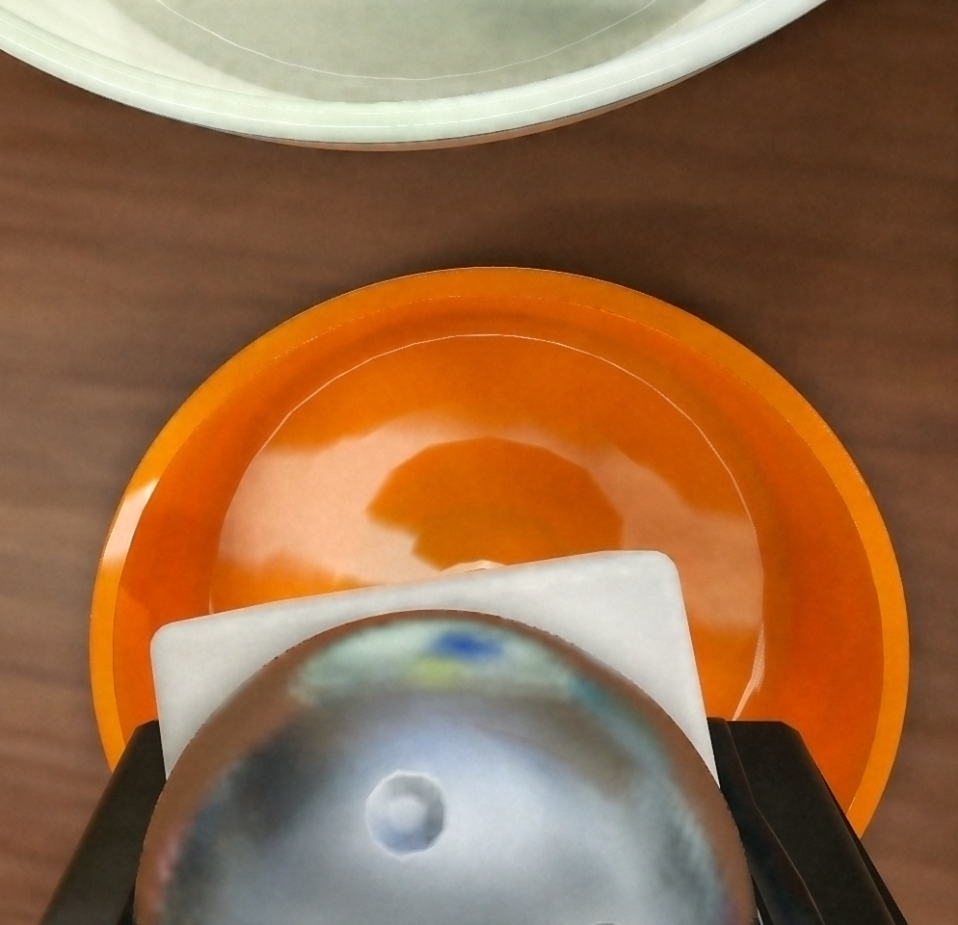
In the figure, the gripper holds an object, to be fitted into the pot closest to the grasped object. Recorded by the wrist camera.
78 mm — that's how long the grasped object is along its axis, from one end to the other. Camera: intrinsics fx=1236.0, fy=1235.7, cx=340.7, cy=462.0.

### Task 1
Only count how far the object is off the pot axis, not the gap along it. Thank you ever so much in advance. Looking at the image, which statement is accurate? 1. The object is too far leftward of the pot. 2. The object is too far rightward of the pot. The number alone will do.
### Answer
1

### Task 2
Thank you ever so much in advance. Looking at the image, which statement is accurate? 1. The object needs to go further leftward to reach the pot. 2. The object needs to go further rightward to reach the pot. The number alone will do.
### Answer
2

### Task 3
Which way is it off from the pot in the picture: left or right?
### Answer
Left

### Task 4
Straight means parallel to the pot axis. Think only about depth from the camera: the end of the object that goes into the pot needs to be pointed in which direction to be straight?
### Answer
Toward the camera

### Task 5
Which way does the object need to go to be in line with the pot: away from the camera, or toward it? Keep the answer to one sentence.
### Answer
It needs to go toward the camera.

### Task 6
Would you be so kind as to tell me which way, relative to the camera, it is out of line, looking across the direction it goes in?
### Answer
Away from the camera

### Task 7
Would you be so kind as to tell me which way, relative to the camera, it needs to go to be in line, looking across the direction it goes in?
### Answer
Toward the camera
